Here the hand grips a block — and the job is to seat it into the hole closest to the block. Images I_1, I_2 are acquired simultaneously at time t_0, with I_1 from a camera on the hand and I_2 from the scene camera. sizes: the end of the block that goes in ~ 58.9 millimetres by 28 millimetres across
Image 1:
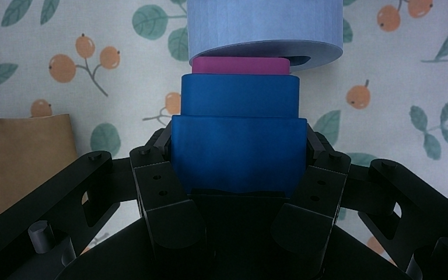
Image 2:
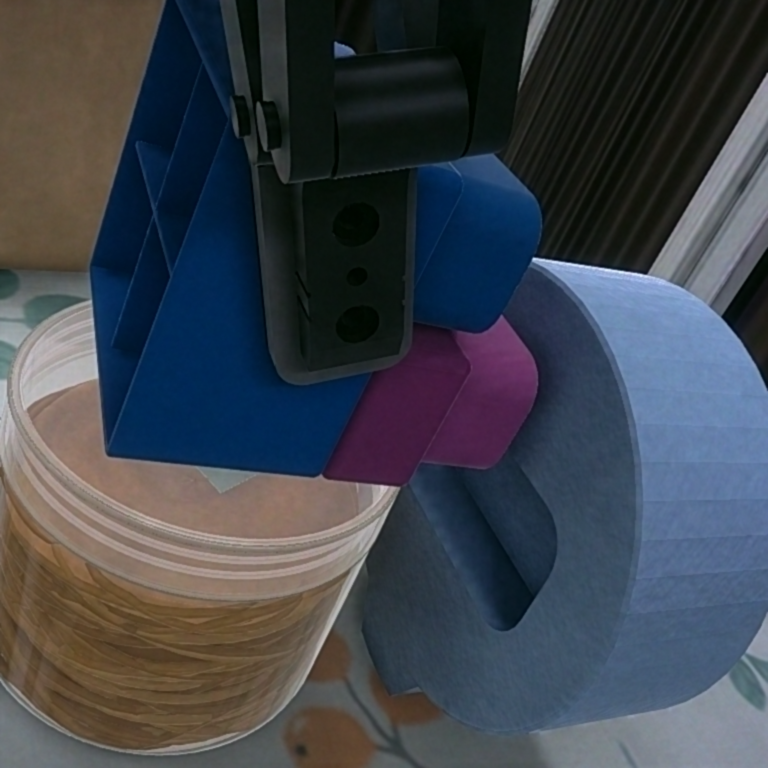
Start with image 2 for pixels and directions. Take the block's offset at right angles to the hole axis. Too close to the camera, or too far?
Too close.
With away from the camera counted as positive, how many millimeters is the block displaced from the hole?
-3.3 mm
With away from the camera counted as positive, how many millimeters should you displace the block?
3.3 mm
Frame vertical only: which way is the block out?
Toward the top
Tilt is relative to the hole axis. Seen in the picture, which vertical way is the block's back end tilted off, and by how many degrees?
Up, 6°
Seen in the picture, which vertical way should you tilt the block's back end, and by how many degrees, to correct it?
Down, 6°
